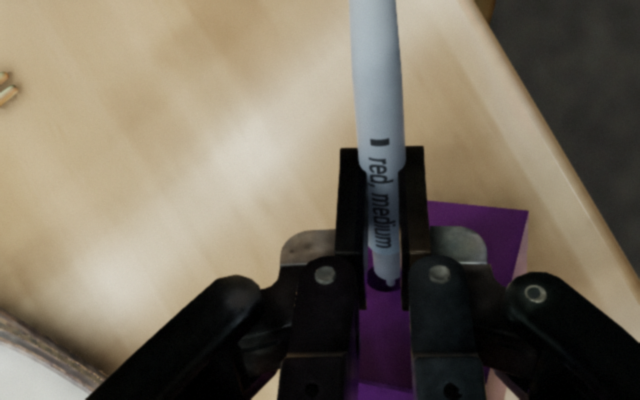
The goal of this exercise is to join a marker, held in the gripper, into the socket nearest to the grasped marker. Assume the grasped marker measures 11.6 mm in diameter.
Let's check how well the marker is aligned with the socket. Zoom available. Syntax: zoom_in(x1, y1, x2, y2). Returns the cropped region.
zoom_in(270, 150, 480, 360)
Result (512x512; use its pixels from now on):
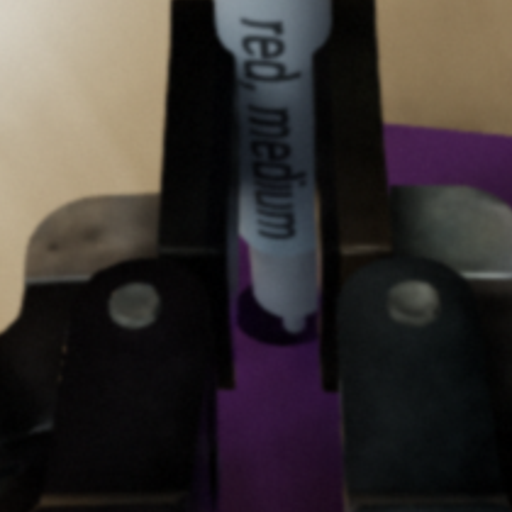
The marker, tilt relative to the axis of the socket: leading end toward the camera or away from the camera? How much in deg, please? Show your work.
If it were straight, the marker would be seen about 49° from end-on
It's seen about 34° from end-on
Its back end leans 49 - 34 = 15° toward the camera, so its leading end points away from the camera
Answer: 15° away
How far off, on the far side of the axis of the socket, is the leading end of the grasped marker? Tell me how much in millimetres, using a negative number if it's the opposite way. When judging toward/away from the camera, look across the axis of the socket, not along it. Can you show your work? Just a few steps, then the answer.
Leading end at x=294, y=328, socket at x=288, y=308
Gap along the axis ≈ 0.2 mm
Pushed straight in, it lands at x=294, y=329
Its miss has a component of 21.8 px toward the camera
Scale that way ≈ 5.33 px/mm
Offset = 21.8 / 5.33 = 4.1 mm
Answer: -4.1
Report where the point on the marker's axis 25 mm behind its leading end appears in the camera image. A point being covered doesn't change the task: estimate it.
x=286, y=201
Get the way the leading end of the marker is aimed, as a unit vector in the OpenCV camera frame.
[0.11, 0.66, 0.75]
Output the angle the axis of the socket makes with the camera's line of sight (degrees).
50
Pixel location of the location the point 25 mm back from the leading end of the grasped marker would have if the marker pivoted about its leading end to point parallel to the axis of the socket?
x=277, y=163
